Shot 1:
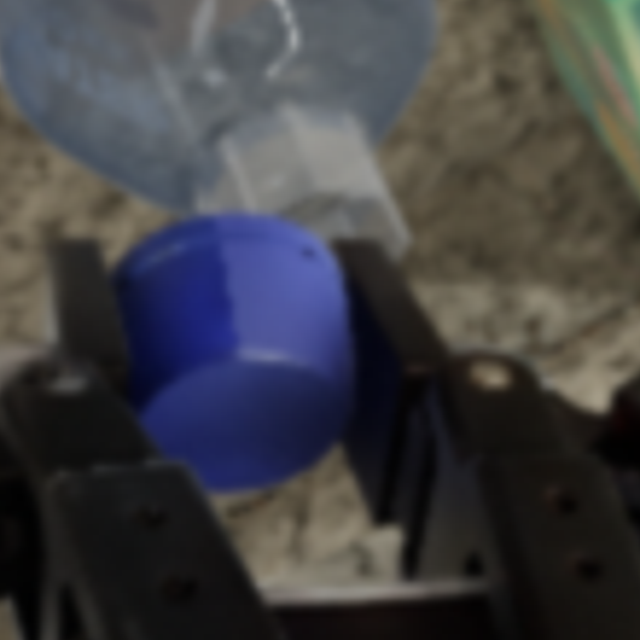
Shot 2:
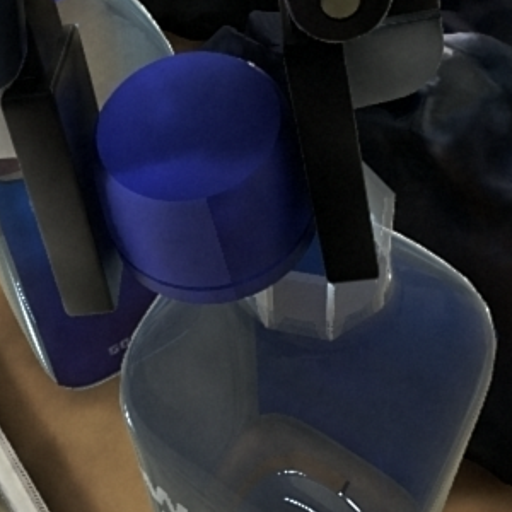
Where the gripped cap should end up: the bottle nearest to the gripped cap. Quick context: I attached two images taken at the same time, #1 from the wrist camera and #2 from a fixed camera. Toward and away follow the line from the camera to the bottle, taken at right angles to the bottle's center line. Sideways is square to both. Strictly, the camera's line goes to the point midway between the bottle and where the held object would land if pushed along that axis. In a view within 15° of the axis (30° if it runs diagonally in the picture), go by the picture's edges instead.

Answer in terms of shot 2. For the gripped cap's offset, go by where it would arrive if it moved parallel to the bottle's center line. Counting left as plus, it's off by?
14.4 mm
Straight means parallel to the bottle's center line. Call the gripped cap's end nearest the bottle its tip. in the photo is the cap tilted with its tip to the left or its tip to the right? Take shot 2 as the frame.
right
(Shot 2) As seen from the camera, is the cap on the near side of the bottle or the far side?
near
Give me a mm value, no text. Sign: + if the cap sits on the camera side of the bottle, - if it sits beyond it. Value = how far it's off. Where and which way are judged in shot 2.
2.4
